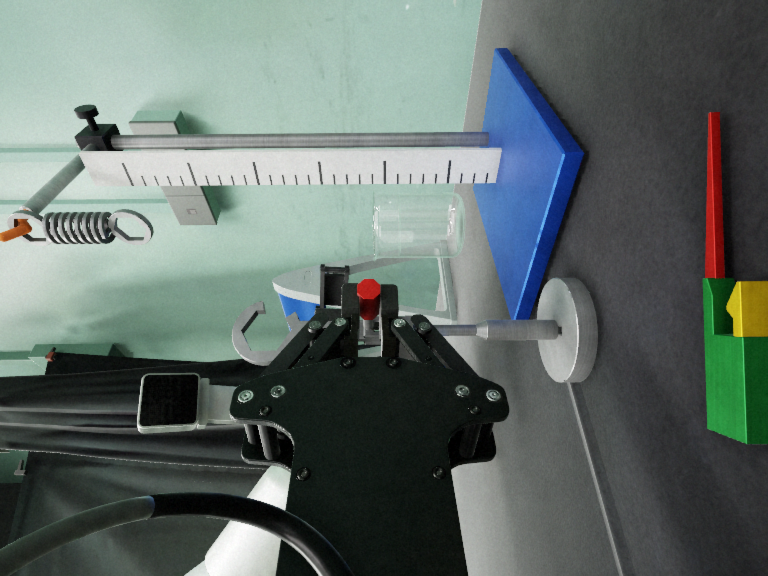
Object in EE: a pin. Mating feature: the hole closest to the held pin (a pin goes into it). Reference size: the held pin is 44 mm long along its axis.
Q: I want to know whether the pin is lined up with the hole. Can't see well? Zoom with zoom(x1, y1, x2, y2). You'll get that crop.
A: zoom(310, 280, 410, 380)
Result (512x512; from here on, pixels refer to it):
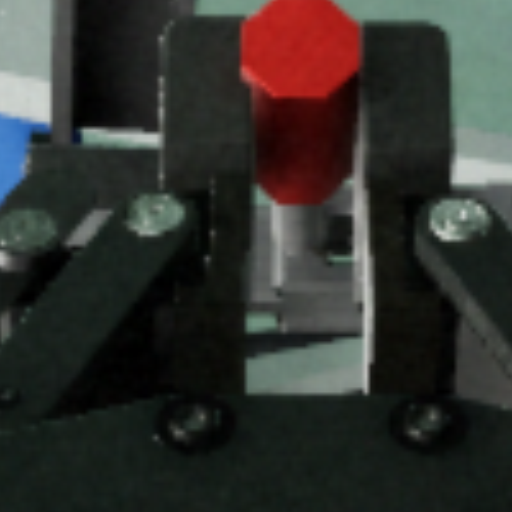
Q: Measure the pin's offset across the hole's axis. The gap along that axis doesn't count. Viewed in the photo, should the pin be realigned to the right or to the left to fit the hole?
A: Right
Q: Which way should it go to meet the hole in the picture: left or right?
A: Right
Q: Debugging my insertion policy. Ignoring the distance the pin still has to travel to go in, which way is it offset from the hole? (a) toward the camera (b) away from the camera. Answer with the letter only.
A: a
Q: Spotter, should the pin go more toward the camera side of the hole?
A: No
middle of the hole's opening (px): [342, 234]
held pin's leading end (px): [297, 246]
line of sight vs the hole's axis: 23°
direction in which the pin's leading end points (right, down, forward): [-0.04, 0.47, 0.88]
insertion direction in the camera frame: [-0.02, 0.46, 0.89]
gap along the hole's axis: 1.4 mm
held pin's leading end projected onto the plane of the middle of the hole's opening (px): [297, 251]
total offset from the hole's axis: 4.9 mm
